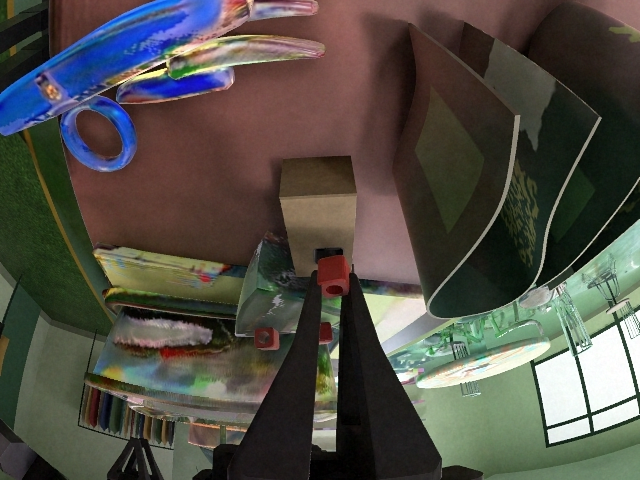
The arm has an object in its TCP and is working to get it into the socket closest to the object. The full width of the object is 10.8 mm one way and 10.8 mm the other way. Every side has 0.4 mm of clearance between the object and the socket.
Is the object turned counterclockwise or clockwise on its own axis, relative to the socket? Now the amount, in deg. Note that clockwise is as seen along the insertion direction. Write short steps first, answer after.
Across its leading end, its midline runs from (321, 266) to (347, 261)
Matched to the socket, that would run from (320, 264) to (347, 263)
So it's rolled about 17° counterclockwise
Answer: 17° counterclockwise
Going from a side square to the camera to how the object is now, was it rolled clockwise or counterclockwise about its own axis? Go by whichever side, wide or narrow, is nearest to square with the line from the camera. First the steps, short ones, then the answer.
Across its leading end, its midline runs from (321, 266) to (347, 261)
Square to the camera, that would run from (320, 264) to (347, 263)
So it's rolled about 16° counterclockwise
Answer: Counterclockwise
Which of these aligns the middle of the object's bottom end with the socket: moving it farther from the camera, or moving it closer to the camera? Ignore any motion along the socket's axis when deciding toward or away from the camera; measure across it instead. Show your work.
Leading end at (334, 264), socket at (328, 256)
Gap along the axis ≈ 4.8 mm
Pushed straight in, it lands at (333, 253)
Its miss has a component of 2.3 px closer to the camera
Scale that way ≈ 1.4 px/mm
Offset = 2.3 / 1.4 = 1.6 mm
Answer: Farther
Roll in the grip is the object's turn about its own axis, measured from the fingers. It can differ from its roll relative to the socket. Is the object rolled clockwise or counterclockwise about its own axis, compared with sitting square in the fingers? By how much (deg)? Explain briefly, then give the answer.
Across its leading end, its midline runs from (321, 266) to (347, 261)
Square in the fingers, that would run from (320, 263) to (347, 265)
So it's rolled about 25° counterclockwise
Answer: 25° counterclockwise
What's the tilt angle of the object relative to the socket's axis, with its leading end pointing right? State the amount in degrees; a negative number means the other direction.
2
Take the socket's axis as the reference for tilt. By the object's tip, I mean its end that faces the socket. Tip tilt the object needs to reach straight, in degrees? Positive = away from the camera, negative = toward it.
-5°
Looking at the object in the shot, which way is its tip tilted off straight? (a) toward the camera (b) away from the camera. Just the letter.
b
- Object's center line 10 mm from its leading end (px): (334, 285)
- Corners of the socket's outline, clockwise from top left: (313, 249), (343, 247), (342, 263), (315, 264)
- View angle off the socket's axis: 56°
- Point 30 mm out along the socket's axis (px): (332, 326)
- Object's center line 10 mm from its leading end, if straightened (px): (335, 286)
